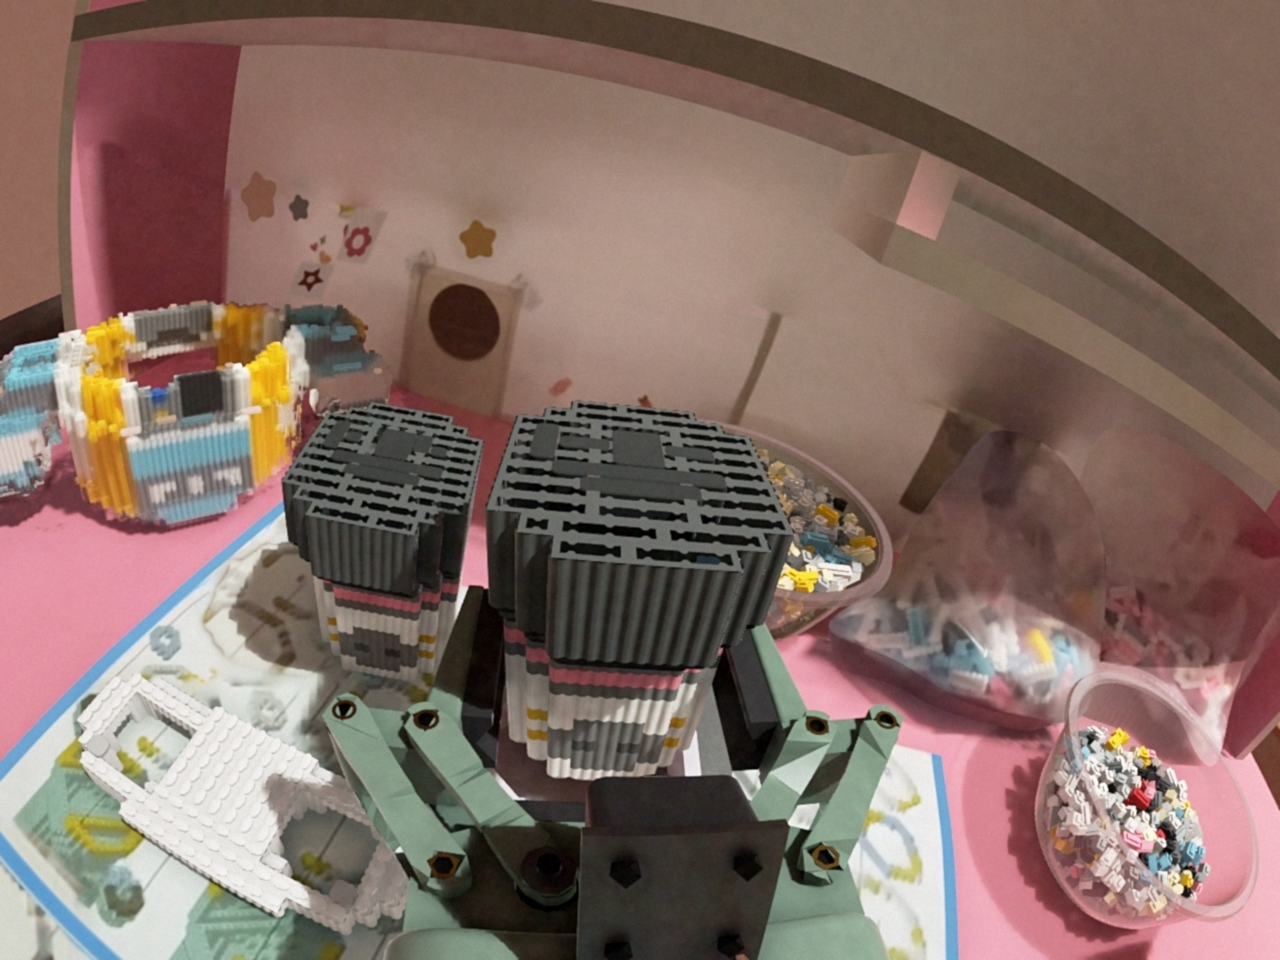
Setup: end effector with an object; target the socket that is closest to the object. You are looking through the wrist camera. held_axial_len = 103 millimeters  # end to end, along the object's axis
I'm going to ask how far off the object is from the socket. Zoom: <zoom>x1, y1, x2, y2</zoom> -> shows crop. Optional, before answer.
<zoom>410, 270, 1100, 960</zoom>
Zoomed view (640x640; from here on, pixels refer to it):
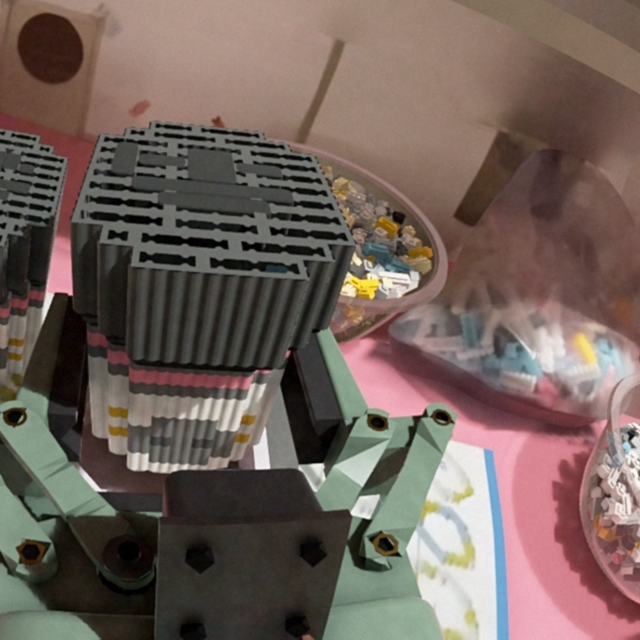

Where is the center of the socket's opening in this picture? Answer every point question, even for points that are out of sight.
(170, 445)

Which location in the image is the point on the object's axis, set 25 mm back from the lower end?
(182, 372)

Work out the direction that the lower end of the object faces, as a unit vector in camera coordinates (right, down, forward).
[-0.13, 0.88, 0.47]

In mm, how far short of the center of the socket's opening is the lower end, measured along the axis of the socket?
7 mm

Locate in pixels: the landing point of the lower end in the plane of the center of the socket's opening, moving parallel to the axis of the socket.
(172, 427)

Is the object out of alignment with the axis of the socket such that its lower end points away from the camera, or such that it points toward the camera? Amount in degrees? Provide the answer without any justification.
1° toward

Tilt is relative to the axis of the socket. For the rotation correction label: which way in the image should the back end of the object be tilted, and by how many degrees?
Right, 9°

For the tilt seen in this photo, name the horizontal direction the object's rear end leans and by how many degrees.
Left, 9°

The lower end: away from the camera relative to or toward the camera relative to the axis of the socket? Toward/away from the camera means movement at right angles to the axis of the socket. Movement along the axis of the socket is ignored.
Away

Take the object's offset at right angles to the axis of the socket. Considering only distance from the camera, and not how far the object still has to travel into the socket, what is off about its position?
It is too far from the camera
